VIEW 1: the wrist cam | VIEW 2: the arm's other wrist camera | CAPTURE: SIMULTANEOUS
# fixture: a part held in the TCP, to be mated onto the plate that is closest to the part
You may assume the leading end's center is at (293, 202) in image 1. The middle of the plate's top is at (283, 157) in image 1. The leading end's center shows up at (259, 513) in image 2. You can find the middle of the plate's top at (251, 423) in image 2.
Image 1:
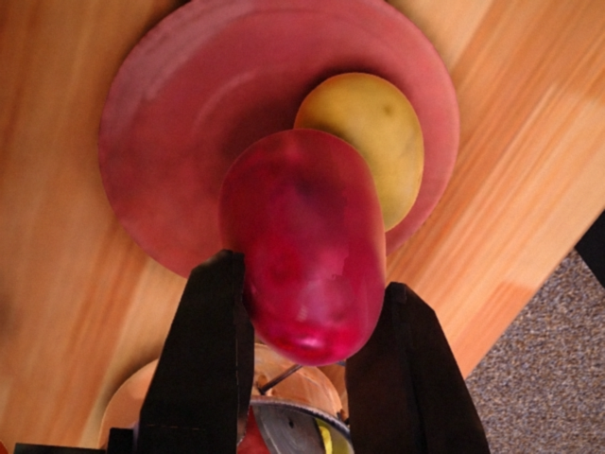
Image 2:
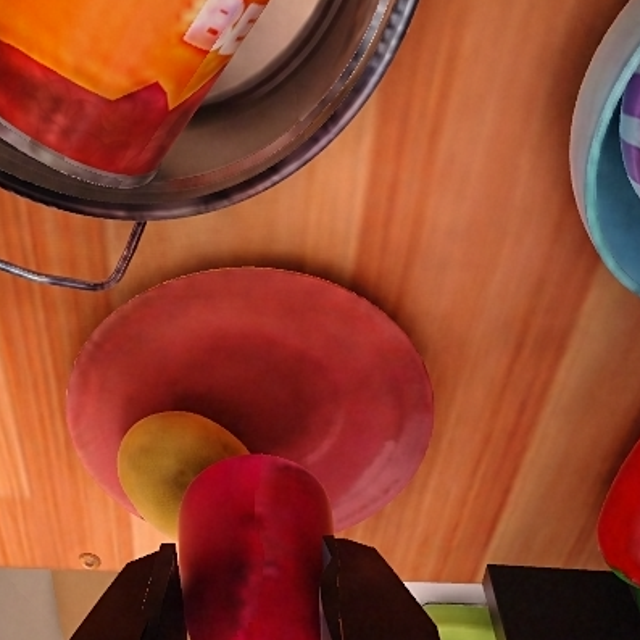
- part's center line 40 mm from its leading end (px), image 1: (314, 325)
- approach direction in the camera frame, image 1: [-0.14, -0.60, 0.79]
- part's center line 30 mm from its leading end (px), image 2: (259, 616)
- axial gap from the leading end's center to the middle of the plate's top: 28 mm
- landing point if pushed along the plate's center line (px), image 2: (261, 435)
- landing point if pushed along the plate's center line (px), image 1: (279, 142)
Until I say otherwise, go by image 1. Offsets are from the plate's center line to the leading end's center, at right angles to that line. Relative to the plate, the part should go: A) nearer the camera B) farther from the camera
B
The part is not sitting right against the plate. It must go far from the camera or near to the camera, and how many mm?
Far from the camera, by 5 mm.
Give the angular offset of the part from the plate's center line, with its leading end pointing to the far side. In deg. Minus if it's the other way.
-1
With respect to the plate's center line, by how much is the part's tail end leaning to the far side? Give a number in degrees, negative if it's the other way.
1
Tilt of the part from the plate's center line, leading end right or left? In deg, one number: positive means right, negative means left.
2
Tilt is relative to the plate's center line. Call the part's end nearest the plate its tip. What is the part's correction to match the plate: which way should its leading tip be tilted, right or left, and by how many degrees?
Left, 2 degrees
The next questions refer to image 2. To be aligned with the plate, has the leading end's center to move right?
no
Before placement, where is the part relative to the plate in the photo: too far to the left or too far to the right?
It's too far to the right.
